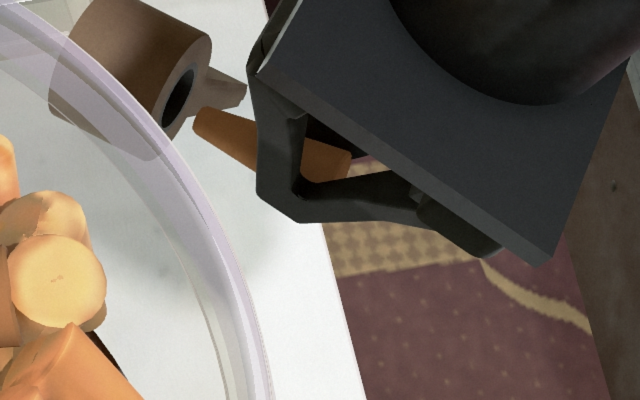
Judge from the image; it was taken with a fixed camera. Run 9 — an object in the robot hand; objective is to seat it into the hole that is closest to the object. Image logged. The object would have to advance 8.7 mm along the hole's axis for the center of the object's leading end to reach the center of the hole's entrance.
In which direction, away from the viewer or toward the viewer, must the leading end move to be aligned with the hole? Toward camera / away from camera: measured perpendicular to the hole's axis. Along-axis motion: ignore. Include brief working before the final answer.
Leading end at (197,118), hole at (177,98)
Gap along the axis ≈ 8.7 mm
Pushed straight in, it lands at (167,103)
Its miss has a component of 6.9 px toward the viewer
Scale that way ≈ 0.99 px/mm
Offset = 6.9 / 0.99 = 7.0 mm
Final answer: Away

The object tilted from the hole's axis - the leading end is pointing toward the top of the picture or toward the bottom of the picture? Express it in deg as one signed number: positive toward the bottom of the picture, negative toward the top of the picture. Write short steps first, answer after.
Leading end at (197,118)
30 mm back along its center line: (302,167)
If it were straight, that would be at (301,170)
The difference has a component of 2.9 px toward the top of the picture
At about 3.97 px/mm, that's 2.9 / 3.97 = 0.7 mm
Its rear end leans asin(0.7 / 30) = 1° that way, so its leading end points toward the bottom of the picture
Final answer: 1

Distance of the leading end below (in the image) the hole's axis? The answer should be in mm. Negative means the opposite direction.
2.2
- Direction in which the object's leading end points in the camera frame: [-0.89, -0.42, 0.17]
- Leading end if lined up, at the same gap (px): (207,113)
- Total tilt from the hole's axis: 2°
